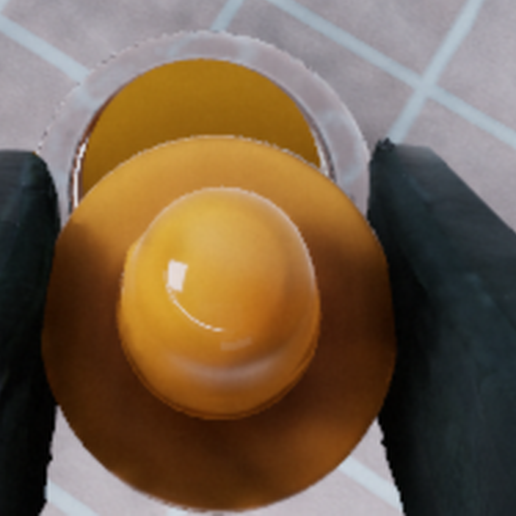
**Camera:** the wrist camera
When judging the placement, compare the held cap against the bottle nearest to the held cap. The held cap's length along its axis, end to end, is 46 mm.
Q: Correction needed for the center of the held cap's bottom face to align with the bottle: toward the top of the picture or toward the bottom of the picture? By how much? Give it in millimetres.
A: 15.1 mm up

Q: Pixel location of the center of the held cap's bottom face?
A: x=215, y=332

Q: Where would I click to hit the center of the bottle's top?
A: x=201, y=178

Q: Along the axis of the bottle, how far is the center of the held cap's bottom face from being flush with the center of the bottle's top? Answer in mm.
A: Hard to tell when looking along the axis: about 3 to 17 mm. A look from the side would settle it.

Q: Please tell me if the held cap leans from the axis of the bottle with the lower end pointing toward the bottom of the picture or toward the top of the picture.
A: down

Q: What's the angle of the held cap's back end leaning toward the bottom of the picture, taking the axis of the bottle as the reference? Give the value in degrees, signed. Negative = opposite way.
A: -8

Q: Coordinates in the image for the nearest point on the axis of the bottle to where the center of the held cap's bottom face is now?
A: x=200, y=173

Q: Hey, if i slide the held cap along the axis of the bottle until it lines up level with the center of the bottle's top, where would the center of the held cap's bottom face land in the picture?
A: x=214, y=328

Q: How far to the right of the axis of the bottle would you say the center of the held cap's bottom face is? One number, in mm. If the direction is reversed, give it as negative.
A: 1.2

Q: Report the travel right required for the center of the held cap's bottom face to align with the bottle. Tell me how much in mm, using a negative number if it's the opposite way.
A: -1.2
